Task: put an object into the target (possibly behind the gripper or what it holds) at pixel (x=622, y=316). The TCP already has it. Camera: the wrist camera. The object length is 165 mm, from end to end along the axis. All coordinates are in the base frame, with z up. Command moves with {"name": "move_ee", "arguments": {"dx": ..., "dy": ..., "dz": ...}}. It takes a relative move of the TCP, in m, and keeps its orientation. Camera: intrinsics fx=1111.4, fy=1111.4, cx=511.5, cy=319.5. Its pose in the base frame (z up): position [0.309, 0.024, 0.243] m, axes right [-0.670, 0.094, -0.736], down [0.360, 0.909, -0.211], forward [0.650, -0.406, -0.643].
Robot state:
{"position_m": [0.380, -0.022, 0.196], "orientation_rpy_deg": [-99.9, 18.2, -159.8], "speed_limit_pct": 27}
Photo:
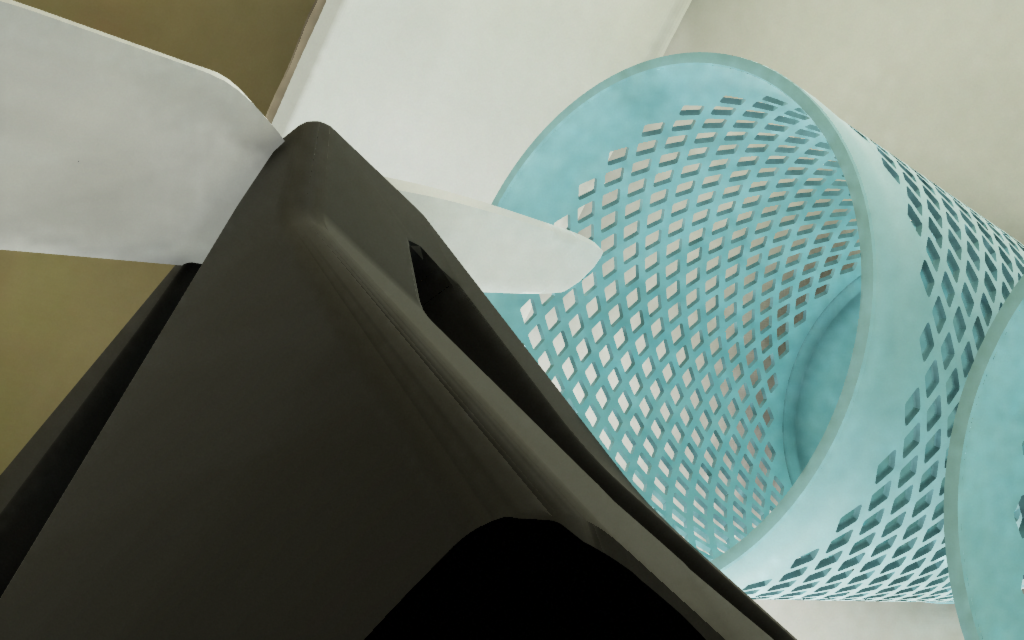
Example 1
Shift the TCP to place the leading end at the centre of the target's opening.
{"name": "move_ee", "arguments": {"dx": 0.004, "dy": 0.003, "dz": -0.013}}
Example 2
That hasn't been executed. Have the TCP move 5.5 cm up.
{"name": "move_ee", "arguments": {"dx": 0.000, "dy": 0.000, "dz": 0.055}}
